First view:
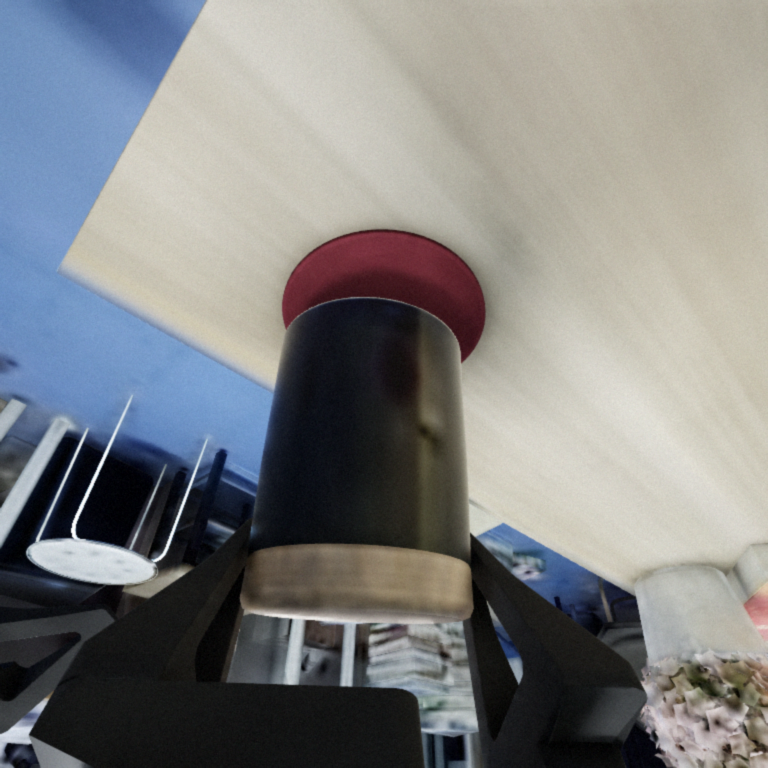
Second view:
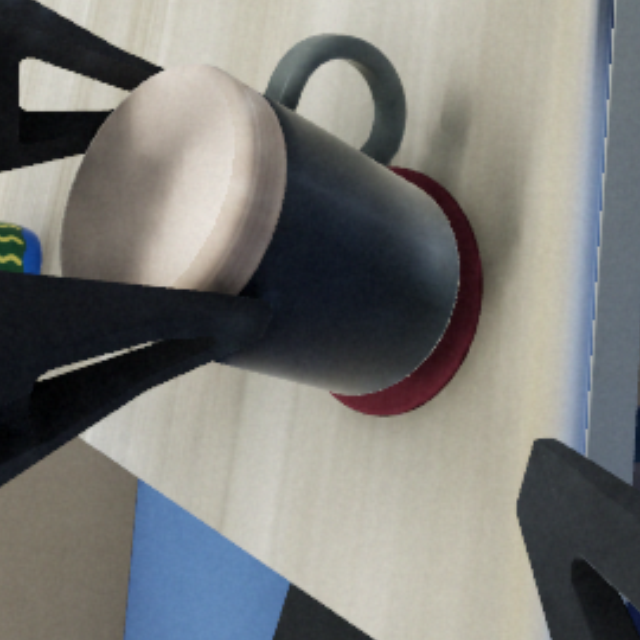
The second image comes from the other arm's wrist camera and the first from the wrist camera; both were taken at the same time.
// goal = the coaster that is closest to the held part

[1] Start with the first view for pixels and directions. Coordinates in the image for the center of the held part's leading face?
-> (371, 354)
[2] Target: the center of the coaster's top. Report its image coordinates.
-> (384, 323)
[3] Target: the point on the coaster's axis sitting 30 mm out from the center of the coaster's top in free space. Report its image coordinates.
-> (382, 370)
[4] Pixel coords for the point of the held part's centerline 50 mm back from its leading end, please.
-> (365, 461)
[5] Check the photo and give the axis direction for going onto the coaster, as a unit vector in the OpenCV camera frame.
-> [0.02, -0.75, 0.66]
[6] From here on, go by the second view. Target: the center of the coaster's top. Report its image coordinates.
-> (373, 285)
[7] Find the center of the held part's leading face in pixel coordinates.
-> (359, 281)
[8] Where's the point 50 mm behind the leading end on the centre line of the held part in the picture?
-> (271, 242)
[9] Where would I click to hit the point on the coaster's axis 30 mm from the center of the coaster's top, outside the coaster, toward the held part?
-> (315, 274)
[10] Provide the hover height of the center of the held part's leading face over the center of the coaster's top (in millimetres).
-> 15.2 mm
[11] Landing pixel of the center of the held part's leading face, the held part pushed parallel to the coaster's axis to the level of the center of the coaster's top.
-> (388, 287)
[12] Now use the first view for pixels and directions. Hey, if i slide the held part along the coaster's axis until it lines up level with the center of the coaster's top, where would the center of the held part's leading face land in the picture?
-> (373, 332)
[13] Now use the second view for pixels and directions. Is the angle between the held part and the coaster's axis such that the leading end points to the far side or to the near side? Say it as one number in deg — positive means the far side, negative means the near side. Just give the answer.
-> 8
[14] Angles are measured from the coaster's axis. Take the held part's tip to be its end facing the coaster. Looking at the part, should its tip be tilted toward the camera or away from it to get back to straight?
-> toward
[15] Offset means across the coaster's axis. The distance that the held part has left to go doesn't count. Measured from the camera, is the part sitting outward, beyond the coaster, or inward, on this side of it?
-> Inward
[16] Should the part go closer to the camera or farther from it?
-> Farther
